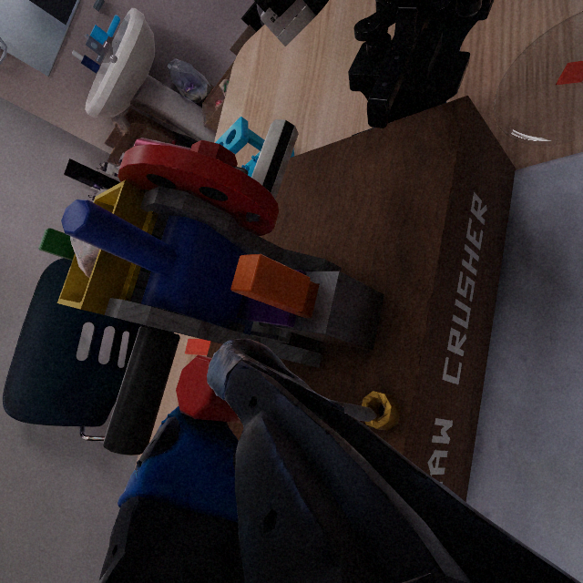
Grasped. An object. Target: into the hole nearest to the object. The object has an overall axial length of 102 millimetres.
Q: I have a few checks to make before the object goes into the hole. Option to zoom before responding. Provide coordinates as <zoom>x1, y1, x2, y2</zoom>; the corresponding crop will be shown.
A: <zoom>310, 360, 410, 460</zoom>
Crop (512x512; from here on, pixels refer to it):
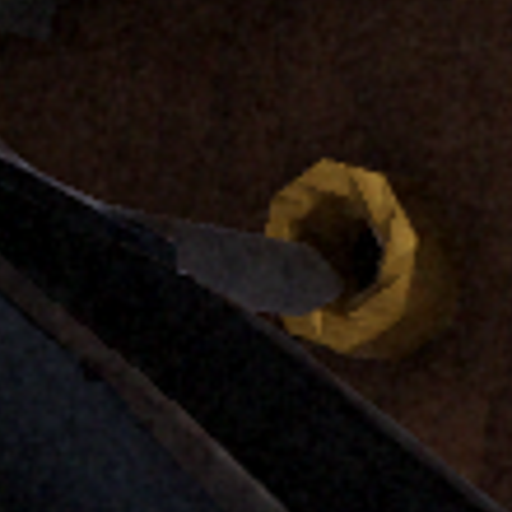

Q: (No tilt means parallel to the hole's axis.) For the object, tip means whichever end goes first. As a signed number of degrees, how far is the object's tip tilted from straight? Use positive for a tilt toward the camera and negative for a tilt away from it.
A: -7°

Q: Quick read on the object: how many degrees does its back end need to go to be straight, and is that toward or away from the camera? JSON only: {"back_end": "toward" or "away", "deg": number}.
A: {"back_end": "away", "deg": 7}

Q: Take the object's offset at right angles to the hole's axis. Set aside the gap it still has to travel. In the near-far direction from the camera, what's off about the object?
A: It's too near the camera.

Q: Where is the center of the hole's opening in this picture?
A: (334, 254)

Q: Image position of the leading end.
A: (333, 285)

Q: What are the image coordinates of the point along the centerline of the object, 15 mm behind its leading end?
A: (251, 271)

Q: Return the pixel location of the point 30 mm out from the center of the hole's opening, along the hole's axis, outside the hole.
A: (122, 219)

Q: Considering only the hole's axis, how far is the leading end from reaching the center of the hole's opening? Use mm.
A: 2.6 mm

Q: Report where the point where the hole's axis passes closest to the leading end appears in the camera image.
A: (318, 251)

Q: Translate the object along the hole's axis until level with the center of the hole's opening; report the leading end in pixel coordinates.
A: (349, 287)
